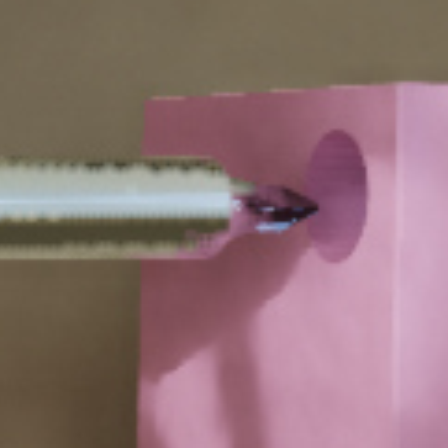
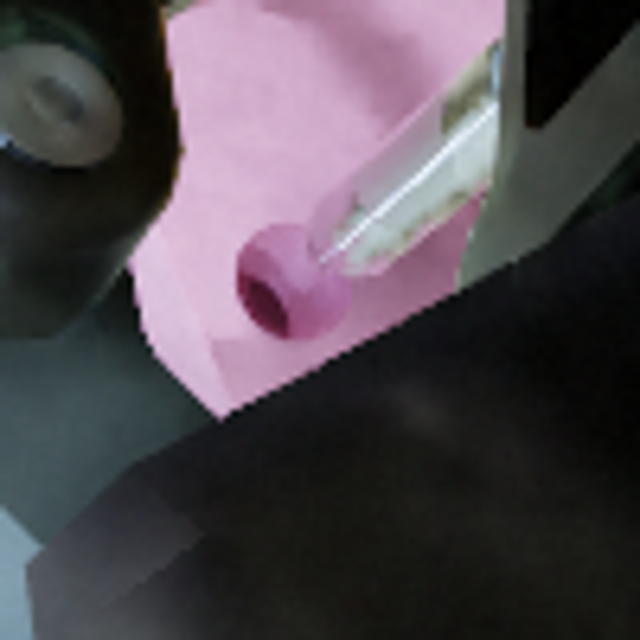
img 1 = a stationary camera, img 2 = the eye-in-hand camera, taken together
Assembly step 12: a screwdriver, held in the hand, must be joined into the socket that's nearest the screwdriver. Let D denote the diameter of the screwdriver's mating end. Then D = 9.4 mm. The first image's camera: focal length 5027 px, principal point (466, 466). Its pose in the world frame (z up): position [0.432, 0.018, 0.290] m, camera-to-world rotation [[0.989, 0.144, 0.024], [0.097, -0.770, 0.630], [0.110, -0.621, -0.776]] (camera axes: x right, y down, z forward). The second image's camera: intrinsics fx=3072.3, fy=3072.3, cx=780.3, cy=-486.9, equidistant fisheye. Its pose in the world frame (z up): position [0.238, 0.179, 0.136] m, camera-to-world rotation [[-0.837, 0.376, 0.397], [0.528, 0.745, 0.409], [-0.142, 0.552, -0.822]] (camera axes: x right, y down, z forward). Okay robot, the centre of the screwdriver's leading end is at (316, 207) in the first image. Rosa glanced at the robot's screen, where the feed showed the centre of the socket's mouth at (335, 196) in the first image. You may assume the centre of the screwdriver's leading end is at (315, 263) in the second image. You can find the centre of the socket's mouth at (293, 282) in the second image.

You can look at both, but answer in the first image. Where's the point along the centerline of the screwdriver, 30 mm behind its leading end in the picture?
(28, 207)
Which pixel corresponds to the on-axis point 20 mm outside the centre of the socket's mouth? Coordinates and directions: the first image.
(144, 191)
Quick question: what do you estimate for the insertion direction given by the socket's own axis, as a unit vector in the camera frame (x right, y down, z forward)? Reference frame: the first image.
[0.87, 0.00, 0.50]
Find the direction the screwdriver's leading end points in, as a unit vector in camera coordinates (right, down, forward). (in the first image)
[0.86, -0.03, 0.51]
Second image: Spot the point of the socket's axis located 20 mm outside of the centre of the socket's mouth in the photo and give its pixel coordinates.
(364, 230)
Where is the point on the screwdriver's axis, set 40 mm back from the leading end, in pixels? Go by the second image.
(460, 141)
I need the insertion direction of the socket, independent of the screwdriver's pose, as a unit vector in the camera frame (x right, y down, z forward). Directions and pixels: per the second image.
[-0.47, 0.46, 0.75]
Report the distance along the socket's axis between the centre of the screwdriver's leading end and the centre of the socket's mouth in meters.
0.001 m
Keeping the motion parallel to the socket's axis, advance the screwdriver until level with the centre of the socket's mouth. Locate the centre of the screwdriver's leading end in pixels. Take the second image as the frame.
(313, 265)
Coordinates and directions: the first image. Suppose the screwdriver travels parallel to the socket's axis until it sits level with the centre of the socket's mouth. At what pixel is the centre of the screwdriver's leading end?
(321, 207)
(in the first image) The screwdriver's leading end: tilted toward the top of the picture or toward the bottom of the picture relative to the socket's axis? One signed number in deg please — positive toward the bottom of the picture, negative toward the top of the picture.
-1
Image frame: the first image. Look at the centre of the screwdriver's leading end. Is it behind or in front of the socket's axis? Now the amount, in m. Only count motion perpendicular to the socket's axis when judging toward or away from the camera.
behind, 0.003 m
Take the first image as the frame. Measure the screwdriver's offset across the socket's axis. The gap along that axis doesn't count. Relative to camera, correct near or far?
Near
